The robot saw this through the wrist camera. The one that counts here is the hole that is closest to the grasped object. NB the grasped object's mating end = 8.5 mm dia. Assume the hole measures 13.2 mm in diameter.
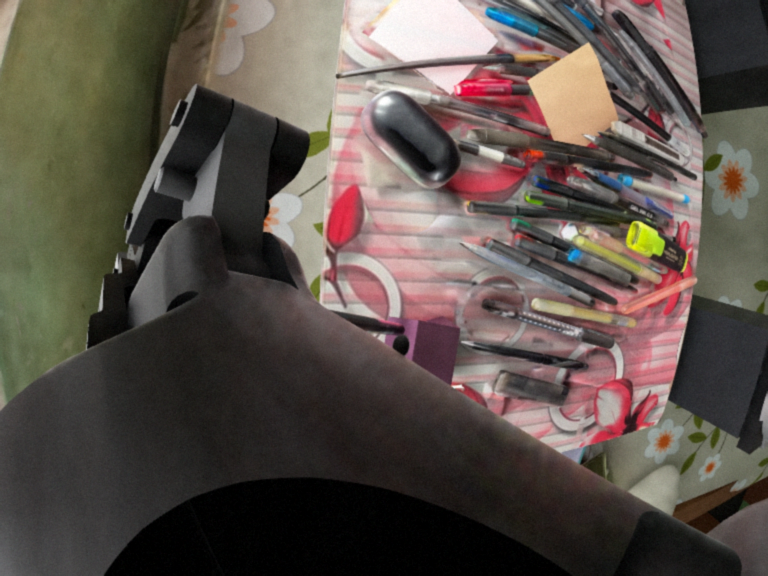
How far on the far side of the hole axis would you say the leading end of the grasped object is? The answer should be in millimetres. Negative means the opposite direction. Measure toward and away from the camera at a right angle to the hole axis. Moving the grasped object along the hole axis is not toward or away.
1
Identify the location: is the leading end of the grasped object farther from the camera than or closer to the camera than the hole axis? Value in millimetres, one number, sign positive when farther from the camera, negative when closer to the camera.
1
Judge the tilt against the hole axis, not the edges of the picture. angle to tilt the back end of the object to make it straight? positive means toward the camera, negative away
+3°
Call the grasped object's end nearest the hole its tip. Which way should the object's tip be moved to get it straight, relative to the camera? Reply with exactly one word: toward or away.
away
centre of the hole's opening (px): (400, 345)
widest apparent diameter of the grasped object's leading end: 12 px
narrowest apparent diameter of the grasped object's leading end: 8 px
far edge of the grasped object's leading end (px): (397, 329)
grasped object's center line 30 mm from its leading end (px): (363, 324)
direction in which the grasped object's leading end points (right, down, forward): [0.74, 0.19, 0.64]
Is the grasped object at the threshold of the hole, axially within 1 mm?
yes
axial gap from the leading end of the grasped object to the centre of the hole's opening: 1 mm
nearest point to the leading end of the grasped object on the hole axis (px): (400, 345)
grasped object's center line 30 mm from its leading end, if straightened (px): (365, 324)
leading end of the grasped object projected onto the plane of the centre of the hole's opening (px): (402, 330)
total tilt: 3°
